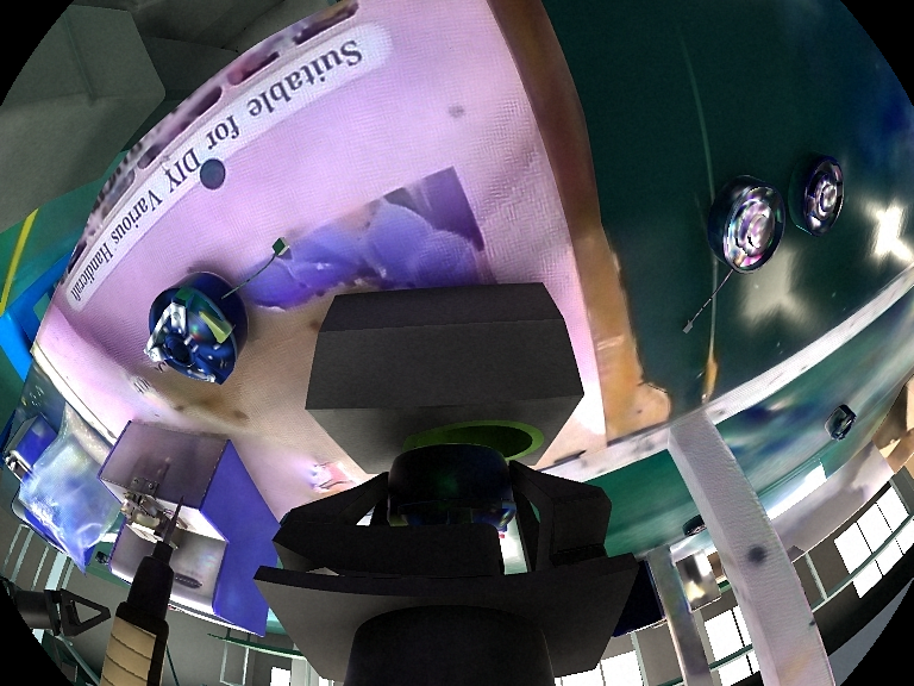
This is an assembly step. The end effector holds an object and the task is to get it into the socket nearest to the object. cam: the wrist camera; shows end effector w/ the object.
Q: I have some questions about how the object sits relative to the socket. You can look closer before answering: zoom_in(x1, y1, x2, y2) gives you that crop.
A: zoom_in(300, 340, 570, 610)
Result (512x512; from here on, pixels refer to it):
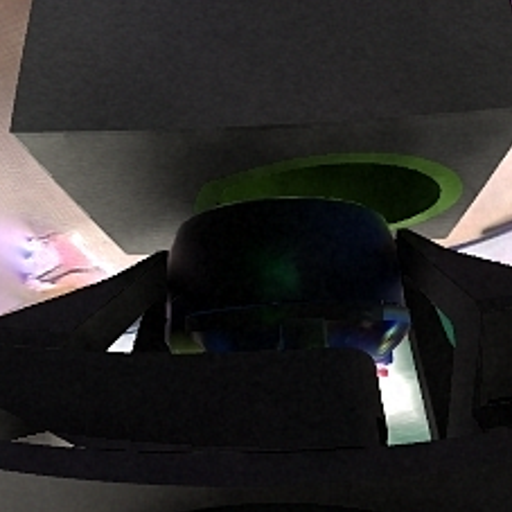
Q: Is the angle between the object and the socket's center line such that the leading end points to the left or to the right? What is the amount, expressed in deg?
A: 0°
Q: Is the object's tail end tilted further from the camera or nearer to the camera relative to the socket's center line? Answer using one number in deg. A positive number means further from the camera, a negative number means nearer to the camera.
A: +1
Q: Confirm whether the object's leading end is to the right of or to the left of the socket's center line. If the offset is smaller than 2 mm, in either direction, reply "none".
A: Left
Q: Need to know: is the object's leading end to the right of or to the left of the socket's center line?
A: Left
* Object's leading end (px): [281, 225]
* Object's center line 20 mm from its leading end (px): [285, 296]
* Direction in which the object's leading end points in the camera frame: [-0.06, -0.83, 0.56]
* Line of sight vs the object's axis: 74°
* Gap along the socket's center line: 7.3 mm
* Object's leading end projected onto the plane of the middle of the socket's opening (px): [280, 200]
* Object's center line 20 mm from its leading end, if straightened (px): [285, 295]
